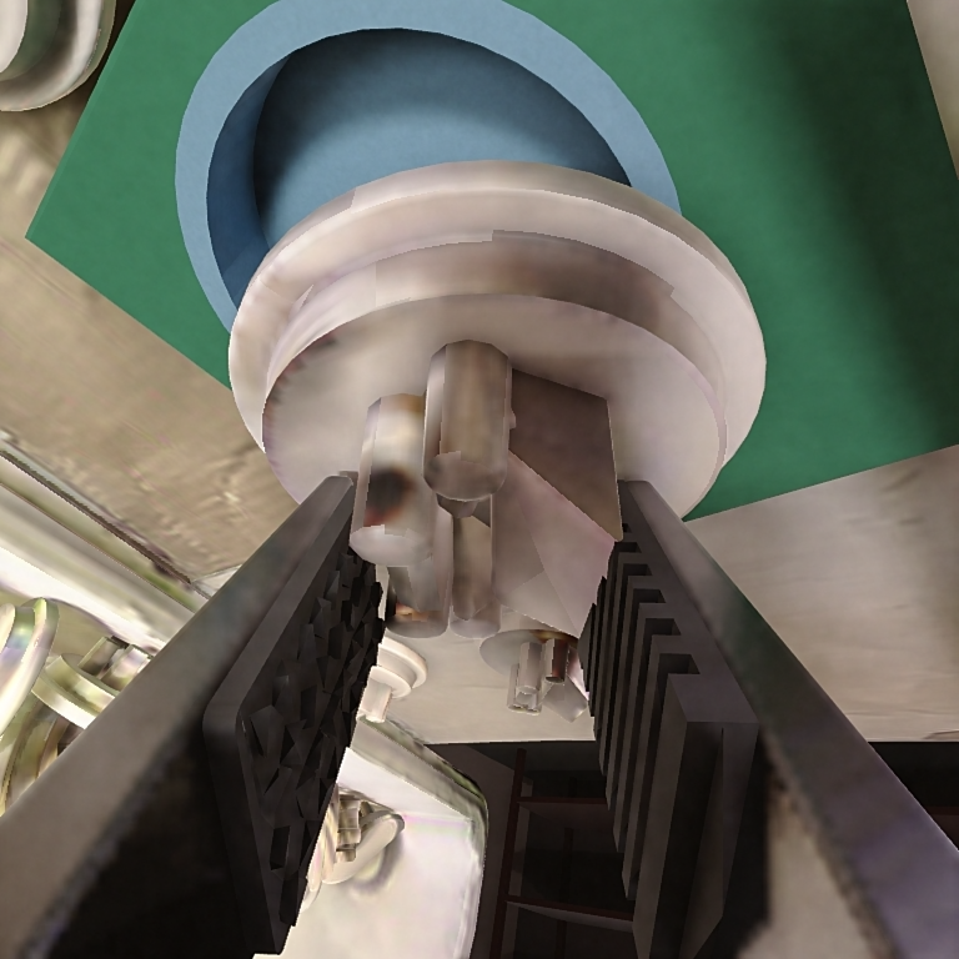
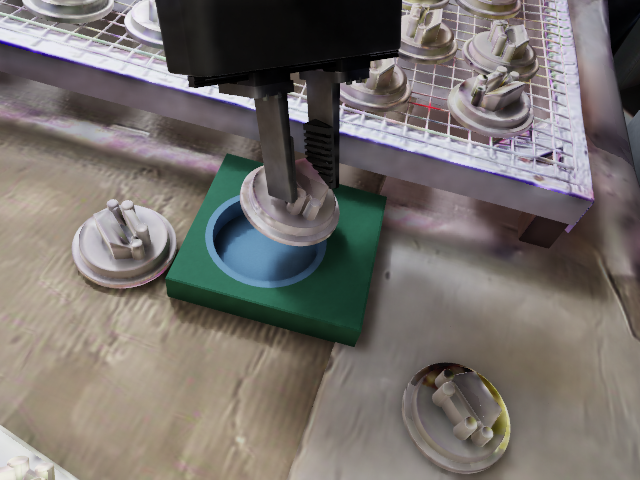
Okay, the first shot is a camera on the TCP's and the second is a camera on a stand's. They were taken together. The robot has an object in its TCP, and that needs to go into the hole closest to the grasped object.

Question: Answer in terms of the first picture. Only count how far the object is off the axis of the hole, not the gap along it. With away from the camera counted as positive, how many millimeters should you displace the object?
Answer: 5 mm
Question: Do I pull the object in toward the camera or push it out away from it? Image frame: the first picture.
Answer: Push it out away from the camera, 5 mm.
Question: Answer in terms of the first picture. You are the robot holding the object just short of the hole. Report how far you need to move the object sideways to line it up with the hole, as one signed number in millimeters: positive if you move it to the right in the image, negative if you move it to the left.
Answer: -15 mm
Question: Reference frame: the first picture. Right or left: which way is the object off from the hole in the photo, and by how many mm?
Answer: Right, 15 mm
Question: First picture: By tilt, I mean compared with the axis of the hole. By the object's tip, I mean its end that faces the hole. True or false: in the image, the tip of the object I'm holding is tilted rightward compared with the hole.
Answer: False
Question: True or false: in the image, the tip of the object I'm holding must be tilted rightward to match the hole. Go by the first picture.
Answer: True
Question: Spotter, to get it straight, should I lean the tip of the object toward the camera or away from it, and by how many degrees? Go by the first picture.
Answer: Away from the camera, 2.6°
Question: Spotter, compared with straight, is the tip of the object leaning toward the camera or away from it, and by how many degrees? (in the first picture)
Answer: Toward the camera, 2.6°
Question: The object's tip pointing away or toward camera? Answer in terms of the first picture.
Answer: toward
